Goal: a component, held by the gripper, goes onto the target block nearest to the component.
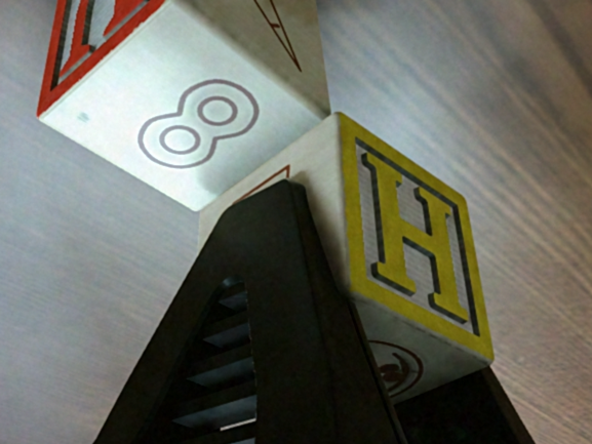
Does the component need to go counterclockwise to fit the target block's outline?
No
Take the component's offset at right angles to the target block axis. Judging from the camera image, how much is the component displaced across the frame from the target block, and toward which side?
20.9 mm toward the right
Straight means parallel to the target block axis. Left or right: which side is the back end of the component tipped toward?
Left
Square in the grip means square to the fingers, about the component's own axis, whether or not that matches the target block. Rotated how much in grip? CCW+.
+5°
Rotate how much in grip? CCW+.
-5°
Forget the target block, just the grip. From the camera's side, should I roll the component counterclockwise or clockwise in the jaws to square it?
clockwise
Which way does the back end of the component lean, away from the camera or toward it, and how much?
Away from the camera, 3 degrees.
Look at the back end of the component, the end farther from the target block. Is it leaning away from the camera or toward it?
Away
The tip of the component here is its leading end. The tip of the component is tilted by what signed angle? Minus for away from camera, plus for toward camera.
+3°
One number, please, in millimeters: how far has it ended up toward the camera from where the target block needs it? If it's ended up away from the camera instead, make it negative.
-15.3 mm
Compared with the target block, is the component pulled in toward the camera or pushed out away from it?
Pushed out
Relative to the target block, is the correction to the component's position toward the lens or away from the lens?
Toward the lens
